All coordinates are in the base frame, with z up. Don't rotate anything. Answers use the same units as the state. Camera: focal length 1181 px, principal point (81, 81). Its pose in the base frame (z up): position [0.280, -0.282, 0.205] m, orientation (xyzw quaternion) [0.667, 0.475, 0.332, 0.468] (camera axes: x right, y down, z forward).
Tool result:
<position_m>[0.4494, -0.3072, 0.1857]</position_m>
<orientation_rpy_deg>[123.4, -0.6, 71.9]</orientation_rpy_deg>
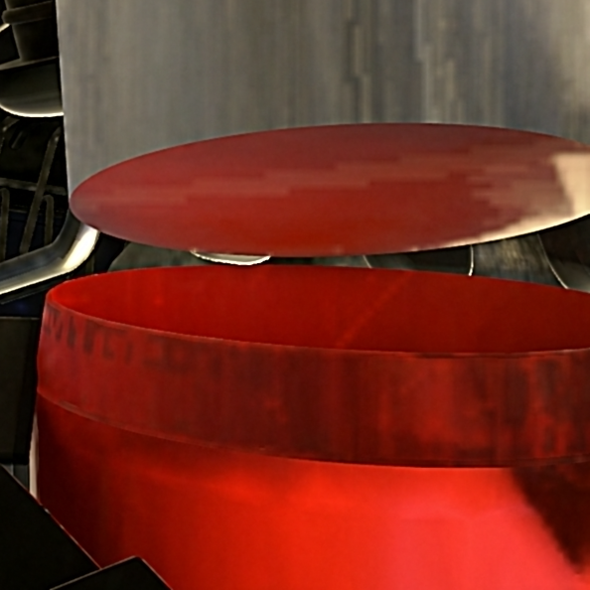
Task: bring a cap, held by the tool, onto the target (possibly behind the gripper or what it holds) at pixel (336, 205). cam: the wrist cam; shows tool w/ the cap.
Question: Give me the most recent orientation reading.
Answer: [123.4, -0.6, 71.9]
